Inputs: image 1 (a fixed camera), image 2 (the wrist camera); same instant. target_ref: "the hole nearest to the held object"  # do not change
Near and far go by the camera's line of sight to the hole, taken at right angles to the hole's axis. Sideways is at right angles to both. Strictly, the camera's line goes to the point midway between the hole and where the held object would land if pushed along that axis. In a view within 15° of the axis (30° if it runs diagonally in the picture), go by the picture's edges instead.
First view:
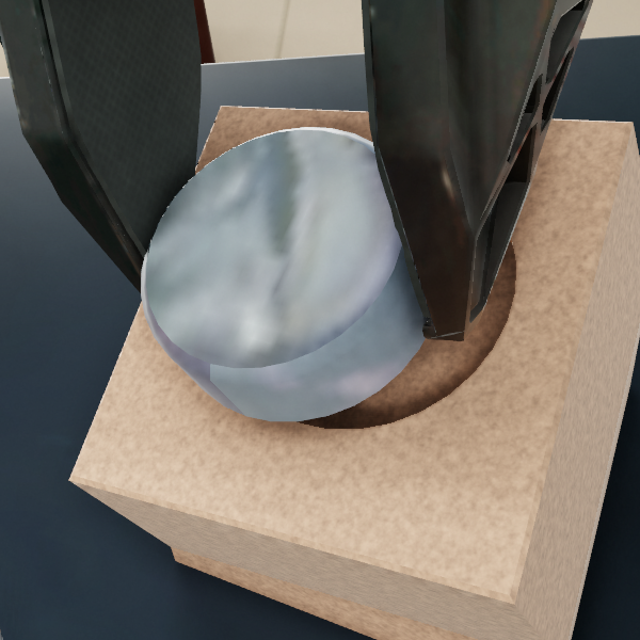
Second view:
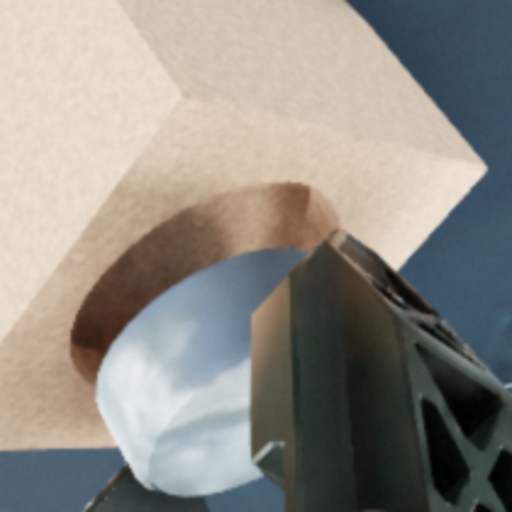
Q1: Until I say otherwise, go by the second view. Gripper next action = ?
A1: Move the held object 2 mm right and 6 mm to the near side. Then slide it straight in.
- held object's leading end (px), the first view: (306, 294)
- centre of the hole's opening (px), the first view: (359, 286)
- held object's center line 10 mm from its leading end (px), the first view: (278, 256)
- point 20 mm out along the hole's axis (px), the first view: (308, 206)
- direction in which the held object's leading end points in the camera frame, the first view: [0.43, 0.49, 0.76]
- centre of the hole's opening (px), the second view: (209, 293)
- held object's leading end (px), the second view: (217, 340)
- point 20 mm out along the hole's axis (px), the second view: (285, 409)
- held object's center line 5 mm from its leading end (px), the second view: (235, 368)
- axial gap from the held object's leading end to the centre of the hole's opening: 3 mm
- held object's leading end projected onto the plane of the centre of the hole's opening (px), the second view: (206, 322)
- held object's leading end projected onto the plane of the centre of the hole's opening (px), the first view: (314, 306)
